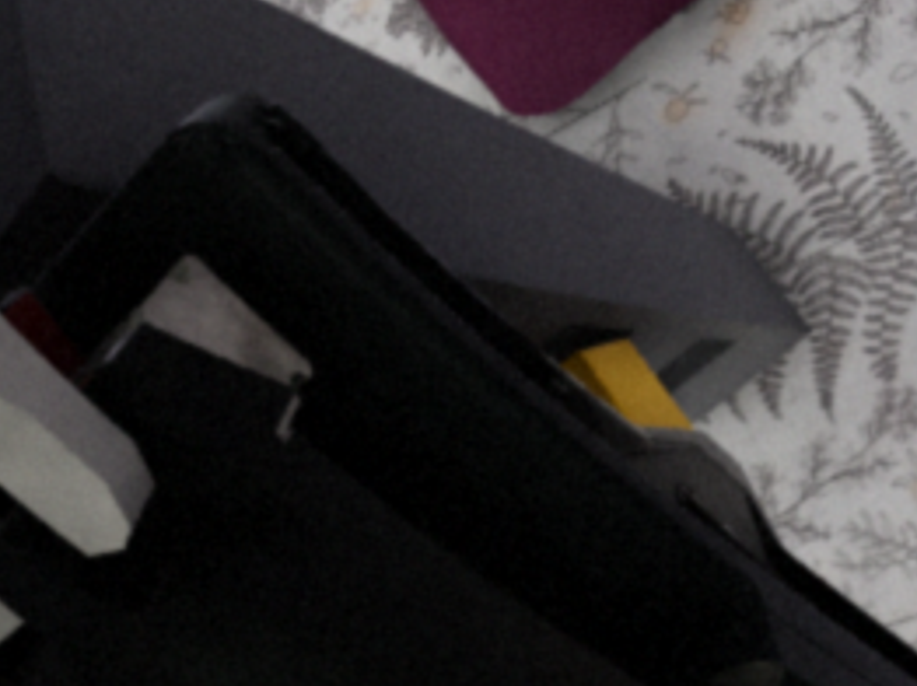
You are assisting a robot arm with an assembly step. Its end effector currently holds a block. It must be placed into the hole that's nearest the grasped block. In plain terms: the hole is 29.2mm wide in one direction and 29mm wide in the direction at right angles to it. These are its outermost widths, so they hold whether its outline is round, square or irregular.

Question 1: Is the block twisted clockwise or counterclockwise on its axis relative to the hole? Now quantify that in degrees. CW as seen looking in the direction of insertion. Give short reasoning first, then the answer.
Across its leading end, its midline runs from x=502, y=419 to x=604, y=342
Matched to the hole, that would run from x=502, y=419 to x=604, y=342
So it's rolled about 0°
So: 0°
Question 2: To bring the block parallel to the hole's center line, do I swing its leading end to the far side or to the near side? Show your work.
If it were straight, the block would be seen about 74° from end-on
It's seen about 83° from end-on
Its back end leans 83 - 74 = 9° to the far side, so its leading end points to the near side
So: Far side
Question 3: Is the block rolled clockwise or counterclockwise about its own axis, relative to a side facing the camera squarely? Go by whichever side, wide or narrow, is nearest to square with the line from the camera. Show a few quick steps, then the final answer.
Across its leading end, its midline runs from x=502, y=419 to x=604, y=342
Square to the camera, that would run from x=494, y=421 to x=609, y=343
So it's rolled about 23° counterclockwise
So: Counterclockwise
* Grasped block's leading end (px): x=552, y=382
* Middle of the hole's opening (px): x=546, y=373
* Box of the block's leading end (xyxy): [470, 336, 627, 431]
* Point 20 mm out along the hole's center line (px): x=603, y=462
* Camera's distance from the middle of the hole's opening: 17.4 cm
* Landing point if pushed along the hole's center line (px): x=541, y=365
